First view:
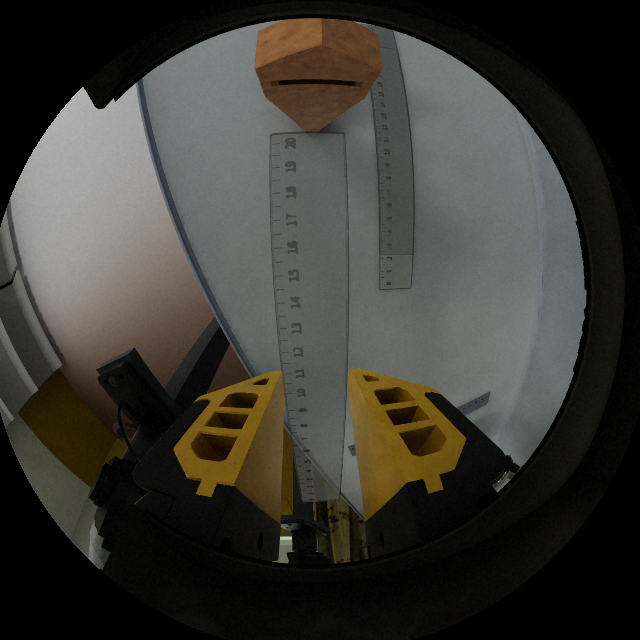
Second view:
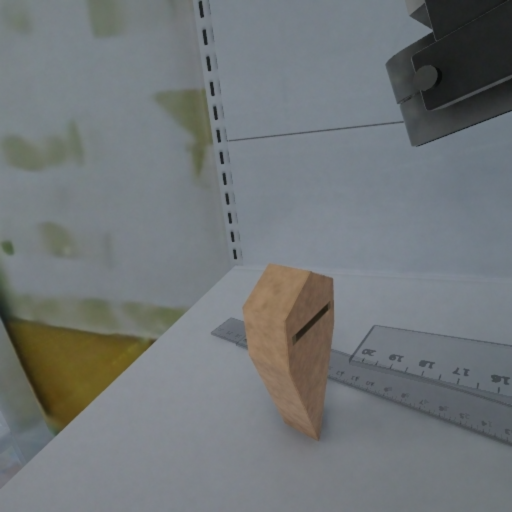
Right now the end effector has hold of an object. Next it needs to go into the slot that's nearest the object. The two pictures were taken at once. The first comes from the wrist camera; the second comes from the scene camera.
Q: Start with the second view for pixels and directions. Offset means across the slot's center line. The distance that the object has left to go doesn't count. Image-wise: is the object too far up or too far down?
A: Too far down
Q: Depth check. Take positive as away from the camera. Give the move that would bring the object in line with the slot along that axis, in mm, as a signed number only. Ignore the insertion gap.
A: +3
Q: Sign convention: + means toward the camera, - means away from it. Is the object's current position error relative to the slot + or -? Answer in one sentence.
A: The error is +.
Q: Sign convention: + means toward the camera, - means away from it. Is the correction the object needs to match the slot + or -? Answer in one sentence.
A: The correction is -.
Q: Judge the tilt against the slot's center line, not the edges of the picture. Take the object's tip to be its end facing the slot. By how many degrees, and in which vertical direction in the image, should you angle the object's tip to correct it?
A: 6° up
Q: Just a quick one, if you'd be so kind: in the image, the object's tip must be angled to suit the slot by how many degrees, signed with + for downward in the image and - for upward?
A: -6°
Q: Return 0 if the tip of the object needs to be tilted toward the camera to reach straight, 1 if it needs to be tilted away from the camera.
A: 0
